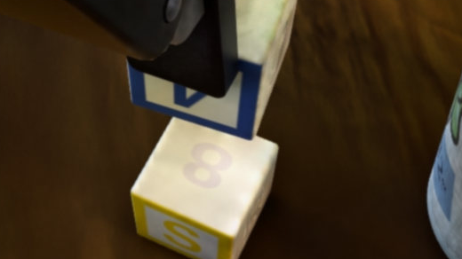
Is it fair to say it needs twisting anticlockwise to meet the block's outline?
No
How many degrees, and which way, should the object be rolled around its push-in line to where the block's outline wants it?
6° clockwise.
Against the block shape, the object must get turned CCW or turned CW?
CW
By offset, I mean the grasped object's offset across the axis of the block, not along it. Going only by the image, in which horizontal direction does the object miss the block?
Rightward
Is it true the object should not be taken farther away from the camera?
Yes
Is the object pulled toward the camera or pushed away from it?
pushed
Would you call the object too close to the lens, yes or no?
No
